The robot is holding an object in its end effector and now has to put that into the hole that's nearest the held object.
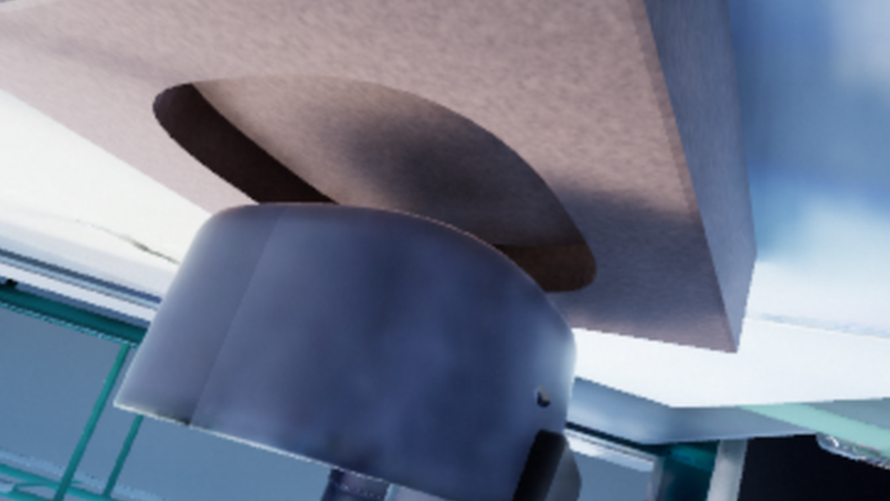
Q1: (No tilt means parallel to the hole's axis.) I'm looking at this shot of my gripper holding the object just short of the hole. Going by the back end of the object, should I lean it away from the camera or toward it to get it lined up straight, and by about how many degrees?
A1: Away from the camera, 4°
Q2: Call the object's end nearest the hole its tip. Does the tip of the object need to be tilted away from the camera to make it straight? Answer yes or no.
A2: no
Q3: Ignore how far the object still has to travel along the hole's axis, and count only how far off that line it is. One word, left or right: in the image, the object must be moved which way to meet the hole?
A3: left
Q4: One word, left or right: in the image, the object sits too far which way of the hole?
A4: right
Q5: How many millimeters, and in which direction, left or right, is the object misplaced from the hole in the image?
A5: 8.7 mm, right
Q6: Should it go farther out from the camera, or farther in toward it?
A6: Farther in toward the camera, 13.0 mm.
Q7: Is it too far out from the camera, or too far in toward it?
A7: Too far out from the camera, 13.0 mm.
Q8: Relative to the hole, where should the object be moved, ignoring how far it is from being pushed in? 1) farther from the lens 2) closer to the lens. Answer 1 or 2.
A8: 2
